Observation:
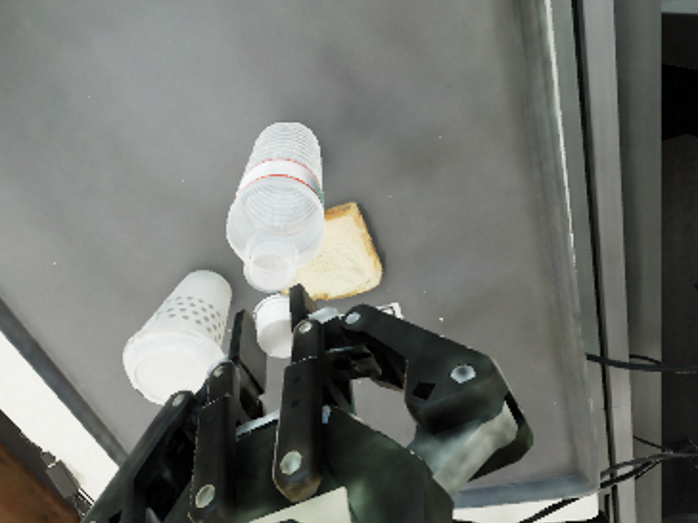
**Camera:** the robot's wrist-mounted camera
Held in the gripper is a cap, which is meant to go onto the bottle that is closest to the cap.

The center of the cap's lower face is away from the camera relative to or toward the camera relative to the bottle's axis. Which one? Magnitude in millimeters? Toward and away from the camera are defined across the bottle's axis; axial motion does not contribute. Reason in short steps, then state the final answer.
Leading end at (281, 314), bottle at (270, 272)
Gap along the axis ≈ 14.3 mm
Pushed straight on, it lands at (282, 296)
Its miss has a component of 22.5 px away from the camera
Scale that way ≈ 1.55 px/mm
Offset = 22.5 / 1.55 = 14.5 mm
Final answer: 14.5 mm away

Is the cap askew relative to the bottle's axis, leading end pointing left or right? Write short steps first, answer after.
Leading end at (281, 314)
10 mm back along its center line: (283, 329)
If it were straight, that would be at (280, 328)
The difference has a component of 3.1 px right
At about 2.11 px/mm, that's 3.1 / 2.11 = 1.5 mm
Its tail end leans asin(1.5 / 10) = 9° that way, so its leading end points left
Final answer: left
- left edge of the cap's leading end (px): (253, 314)
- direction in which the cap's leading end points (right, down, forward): [-0.04, -0.49, 0.87]
